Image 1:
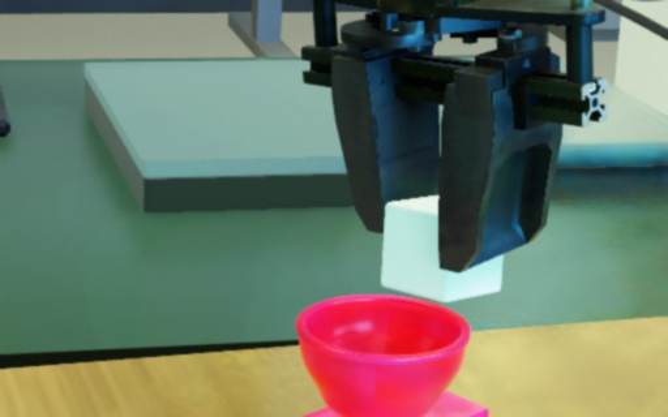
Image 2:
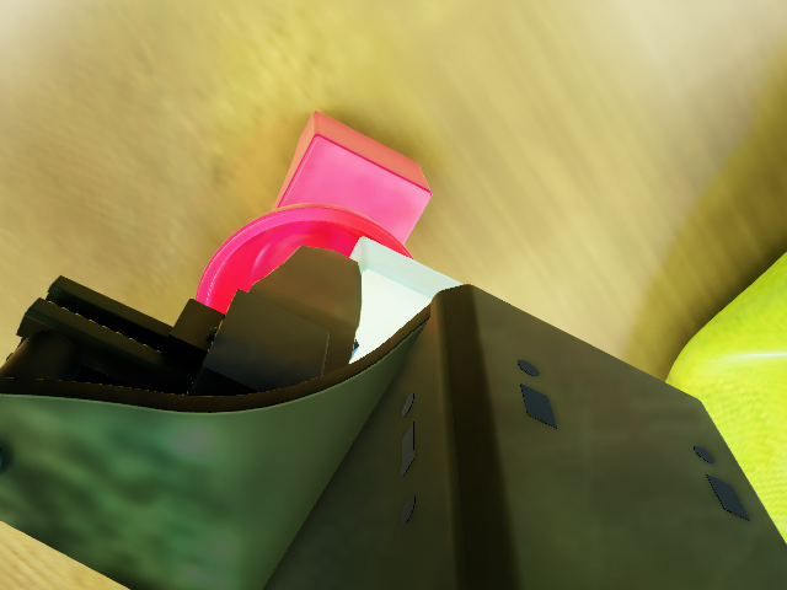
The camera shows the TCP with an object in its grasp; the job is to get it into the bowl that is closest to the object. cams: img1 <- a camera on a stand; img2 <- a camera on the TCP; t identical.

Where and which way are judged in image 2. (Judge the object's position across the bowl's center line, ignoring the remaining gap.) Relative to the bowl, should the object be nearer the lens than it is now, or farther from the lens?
Farther
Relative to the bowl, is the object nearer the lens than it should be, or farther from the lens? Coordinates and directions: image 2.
Nearer
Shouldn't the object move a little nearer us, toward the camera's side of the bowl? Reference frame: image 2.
No
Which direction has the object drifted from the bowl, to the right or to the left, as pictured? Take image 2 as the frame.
It has drifted to the right.
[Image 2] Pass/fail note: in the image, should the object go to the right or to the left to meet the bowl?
To the left
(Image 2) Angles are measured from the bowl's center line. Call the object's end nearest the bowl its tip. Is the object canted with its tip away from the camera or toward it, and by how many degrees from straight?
Tip away from the camera, 7°
